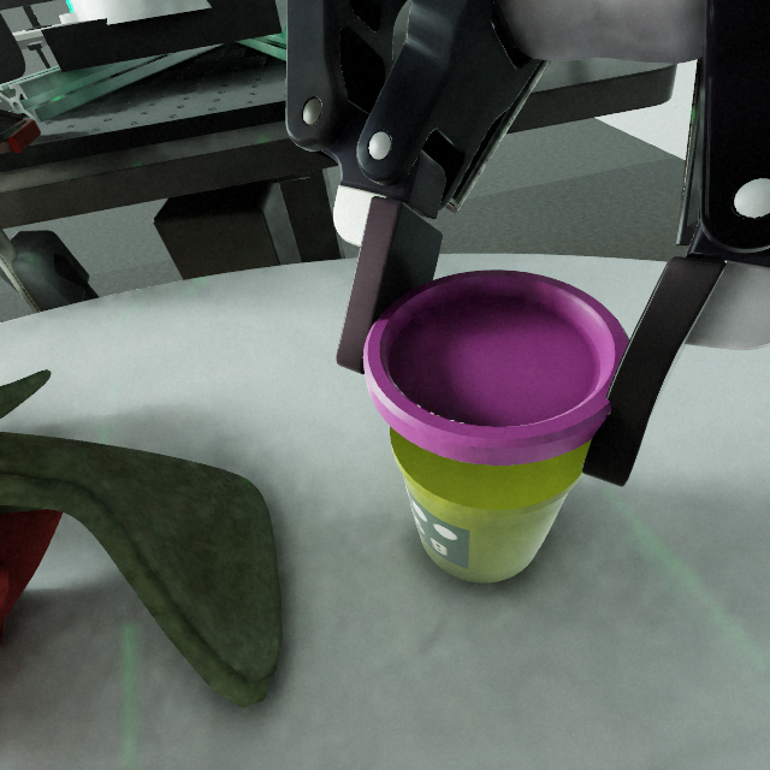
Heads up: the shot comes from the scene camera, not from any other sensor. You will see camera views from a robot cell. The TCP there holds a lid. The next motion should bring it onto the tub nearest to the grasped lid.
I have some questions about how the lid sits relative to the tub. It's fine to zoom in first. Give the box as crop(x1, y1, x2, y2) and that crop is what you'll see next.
crop(300, 260, 740, 700)
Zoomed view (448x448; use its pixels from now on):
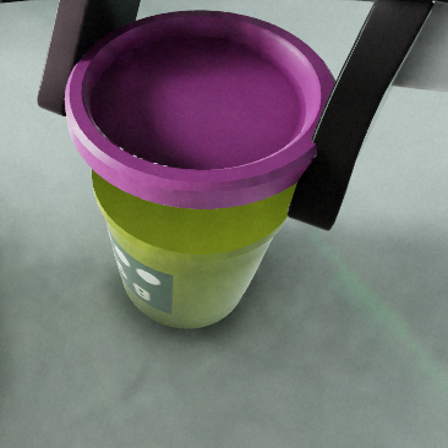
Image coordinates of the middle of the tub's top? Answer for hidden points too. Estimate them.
(191, 164)
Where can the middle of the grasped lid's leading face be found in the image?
(192, 104)
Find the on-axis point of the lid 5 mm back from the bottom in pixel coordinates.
(194, 85)
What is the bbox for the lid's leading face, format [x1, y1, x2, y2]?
[67, 31, 330, 210]
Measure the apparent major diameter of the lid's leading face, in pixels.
263
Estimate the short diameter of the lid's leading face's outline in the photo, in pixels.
179
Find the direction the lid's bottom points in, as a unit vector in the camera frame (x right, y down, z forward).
[0.12, 0.70, 0.71]
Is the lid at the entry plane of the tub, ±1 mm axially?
No
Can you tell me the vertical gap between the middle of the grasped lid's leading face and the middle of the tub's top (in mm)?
20.4
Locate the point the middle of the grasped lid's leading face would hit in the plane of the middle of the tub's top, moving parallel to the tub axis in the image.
(190, 172)
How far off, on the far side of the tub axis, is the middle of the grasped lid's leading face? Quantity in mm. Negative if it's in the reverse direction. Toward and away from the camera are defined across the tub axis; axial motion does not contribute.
-2.2
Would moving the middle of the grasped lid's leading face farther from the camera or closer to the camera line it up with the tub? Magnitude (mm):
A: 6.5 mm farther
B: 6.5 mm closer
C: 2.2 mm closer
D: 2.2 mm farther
D
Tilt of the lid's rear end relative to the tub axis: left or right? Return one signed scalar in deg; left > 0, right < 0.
-1
